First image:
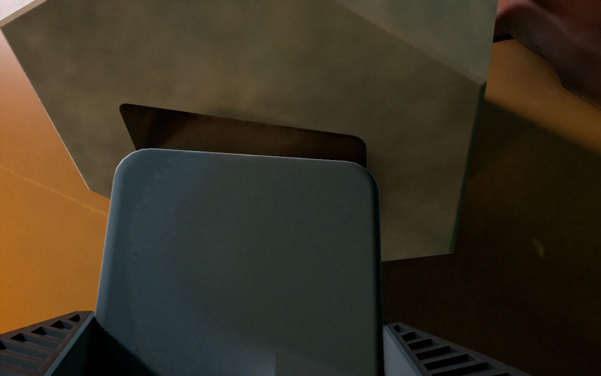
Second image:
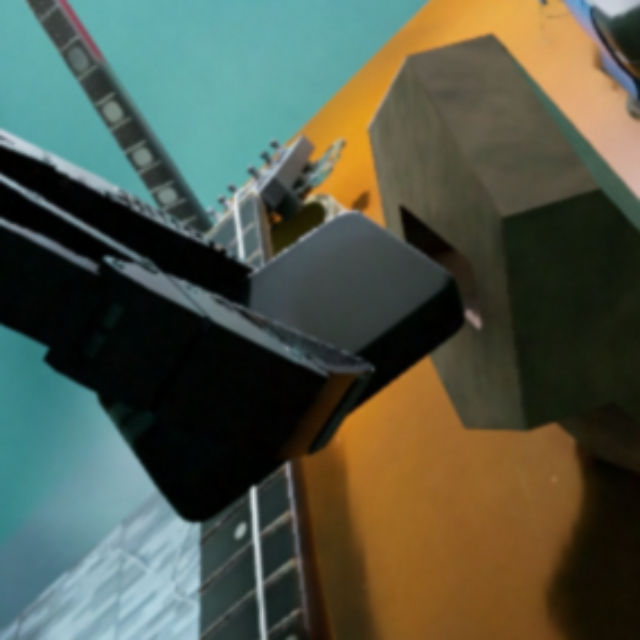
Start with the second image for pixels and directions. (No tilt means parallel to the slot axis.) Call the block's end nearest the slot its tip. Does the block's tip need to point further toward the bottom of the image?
Yes
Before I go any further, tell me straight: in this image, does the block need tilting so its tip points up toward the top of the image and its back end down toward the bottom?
No
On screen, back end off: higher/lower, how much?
Lower, 18°
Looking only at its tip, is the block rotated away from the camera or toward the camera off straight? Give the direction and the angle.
Away from the camera, 5°
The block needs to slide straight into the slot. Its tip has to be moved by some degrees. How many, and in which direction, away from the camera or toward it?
5 degrees, toward the camera.
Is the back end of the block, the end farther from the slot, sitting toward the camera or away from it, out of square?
Toward the camera
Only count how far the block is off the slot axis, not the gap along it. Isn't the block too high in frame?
Yes
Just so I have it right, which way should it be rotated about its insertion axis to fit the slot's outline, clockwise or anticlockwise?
Anticlockwise
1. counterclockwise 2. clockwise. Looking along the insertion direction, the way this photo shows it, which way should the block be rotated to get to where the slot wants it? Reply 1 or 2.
1
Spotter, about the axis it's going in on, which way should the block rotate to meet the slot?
Counterclockwise
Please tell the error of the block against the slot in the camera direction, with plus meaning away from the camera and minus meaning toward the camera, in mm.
-8.4 mm
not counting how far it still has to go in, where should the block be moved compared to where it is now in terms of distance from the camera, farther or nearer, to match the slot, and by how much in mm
farther, 8.4 mm
